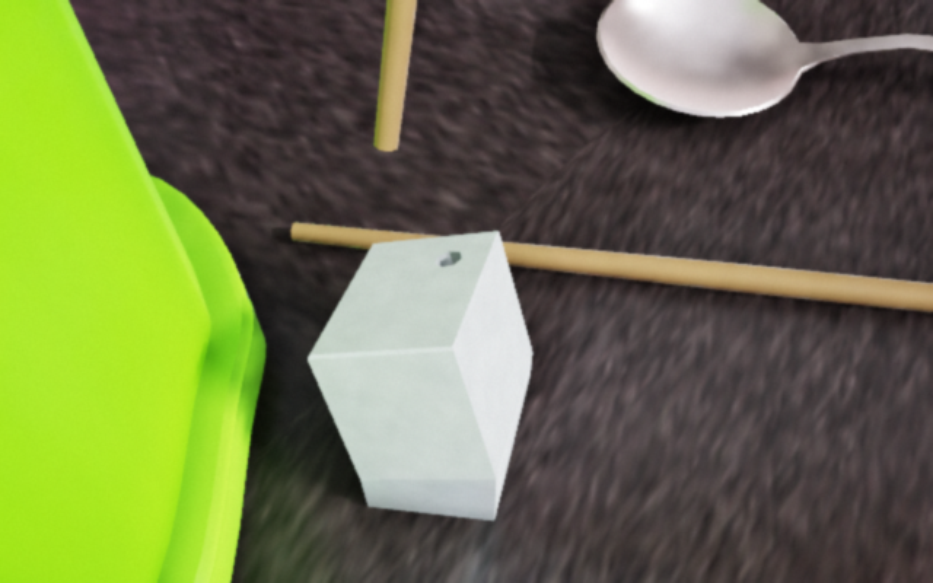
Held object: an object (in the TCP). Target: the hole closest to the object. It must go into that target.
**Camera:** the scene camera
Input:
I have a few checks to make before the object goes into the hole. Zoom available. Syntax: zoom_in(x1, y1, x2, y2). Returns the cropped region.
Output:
zoom_in(200, 0, 560, 360)
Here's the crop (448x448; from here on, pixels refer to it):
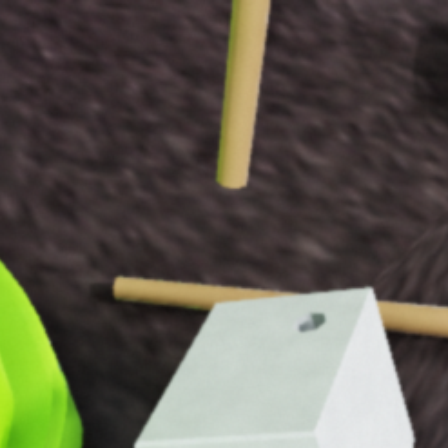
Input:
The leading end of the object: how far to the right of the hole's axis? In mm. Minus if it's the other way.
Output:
-4.7
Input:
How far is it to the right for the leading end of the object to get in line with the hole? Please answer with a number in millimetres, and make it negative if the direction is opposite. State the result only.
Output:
4.7
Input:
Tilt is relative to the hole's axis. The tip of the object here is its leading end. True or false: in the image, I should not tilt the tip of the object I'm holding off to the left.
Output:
True
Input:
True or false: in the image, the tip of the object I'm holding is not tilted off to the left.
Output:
False
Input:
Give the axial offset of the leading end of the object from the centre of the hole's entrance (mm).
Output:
24.3 mm
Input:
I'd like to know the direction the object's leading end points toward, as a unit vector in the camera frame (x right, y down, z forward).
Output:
[-0.15, 0.82, 0.56]
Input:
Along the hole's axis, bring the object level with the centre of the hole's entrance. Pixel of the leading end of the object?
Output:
(276, 316)
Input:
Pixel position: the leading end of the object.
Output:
(231, 181)
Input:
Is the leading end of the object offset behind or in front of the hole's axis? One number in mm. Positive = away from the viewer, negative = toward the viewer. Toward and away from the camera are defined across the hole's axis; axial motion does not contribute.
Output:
5.0
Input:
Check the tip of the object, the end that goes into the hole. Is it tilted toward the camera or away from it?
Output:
Away from it
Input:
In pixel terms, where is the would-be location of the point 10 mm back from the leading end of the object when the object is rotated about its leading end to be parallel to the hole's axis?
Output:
(211, 120)
